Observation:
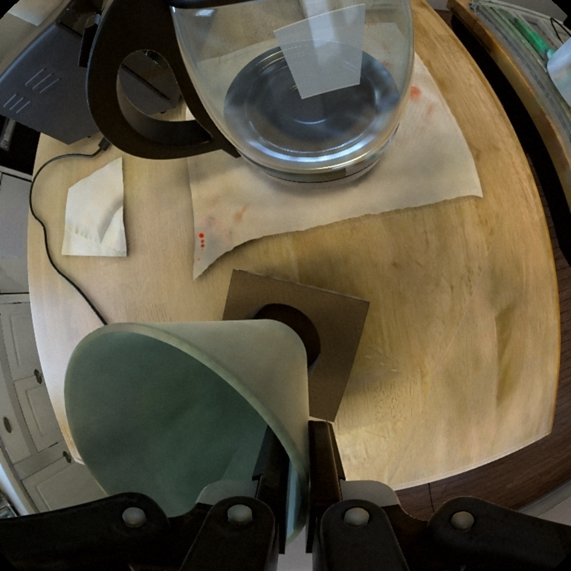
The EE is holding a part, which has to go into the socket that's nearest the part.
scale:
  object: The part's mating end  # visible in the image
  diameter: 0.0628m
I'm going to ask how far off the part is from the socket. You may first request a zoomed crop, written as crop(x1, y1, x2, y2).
crop(100, 280, 380, 560)
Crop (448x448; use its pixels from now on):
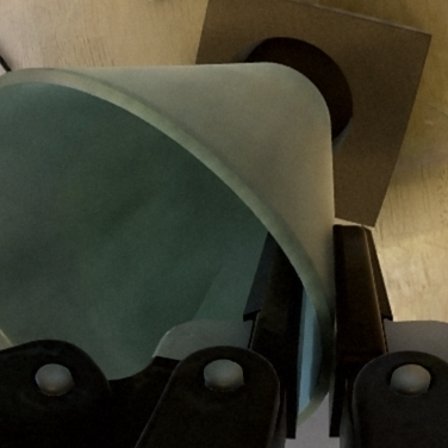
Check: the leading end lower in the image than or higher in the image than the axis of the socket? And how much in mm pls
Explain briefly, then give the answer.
Leading end at [268, 123], socket at [281, 107]
Gap along the axis ≈ 19.5 mm
Pushed straight in, it lands at [278, 113]
Its miss has a component of 6.1 px down in the image
Scale that way ≈ 2.03 px/mm
Offset = 6.1 / 2.03 = 3.0 mm
=> 3.0 mm lower
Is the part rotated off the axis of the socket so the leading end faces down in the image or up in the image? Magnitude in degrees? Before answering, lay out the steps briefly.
Leading end at [268, 123]
50 mm back along its center line: [229, 164]
If it were straight, that would be at [230, 163]
The difference has a component of 2.1 px down in the image
At about 2.82 px/mm, that's 2.1 / 2.82 = 0.7 mm
Its rear end leans asin(0.7 / 50) = 1° that way, so its leading end points up in the image
=> 1° up
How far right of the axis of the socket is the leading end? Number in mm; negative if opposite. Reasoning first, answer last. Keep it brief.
Leading end at [268, 123], socket at [281, 107]
Gap along the axis ≈ 19.5 mm
Pushed straight in, it lands at [278, 113]
Its miss has a component of 3.4 px left
Scale that way ≈ 2.06 px/mm
Offset = 3.4 / 2.06 = 1.7 mm
=> -1.7
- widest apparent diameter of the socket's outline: 140 px
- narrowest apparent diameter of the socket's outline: 132 px
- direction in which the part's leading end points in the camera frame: [0.19, -0.02, 0.98]
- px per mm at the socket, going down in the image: 2.0
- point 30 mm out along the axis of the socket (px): [265, 123]
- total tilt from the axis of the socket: 1°
